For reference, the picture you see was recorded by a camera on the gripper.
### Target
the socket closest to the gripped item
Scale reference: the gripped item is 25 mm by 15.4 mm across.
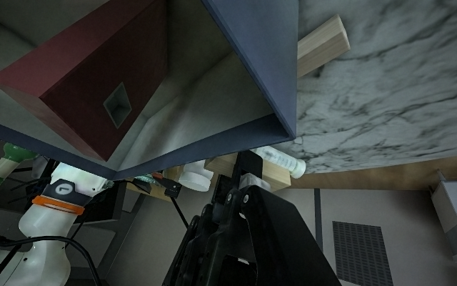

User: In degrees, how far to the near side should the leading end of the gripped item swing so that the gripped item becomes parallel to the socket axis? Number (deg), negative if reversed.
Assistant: -12

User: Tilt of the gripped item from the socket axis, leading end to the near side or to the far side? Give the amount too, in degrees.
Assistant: 12° to the near side

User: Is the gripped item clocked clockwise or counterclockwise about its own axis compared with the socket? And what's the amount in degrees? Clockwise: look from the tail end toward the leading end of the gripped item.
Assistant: 8° clockwise

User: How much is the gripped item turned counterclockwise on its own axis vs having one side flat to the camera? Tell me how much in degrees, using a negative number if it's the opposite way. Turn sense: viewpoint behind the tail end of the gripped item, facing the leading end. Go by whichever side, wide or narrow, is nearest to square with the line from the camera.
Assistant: -32

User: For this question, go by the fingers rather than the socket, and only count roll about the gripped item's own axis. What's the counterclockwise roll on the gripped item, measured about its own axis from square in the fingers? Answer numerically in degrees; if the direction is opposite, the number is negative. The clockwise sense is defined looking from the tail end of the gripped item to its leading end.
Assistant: 3

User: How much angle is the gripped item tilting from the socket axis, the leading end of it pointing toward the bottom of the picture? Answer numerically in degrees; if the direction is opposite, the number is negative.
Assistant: -1
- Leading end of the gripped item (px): [211, 154]
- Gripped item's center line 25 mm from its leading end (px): [237, 164]
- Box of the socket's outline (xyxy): [105, 84, 130, 127]
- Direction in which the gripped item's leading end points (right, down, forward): [-0.86, -0.37, -0.36]
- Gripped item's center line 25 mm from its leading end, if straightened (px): [239, 165]
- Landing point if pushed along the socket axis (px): [113, 118]
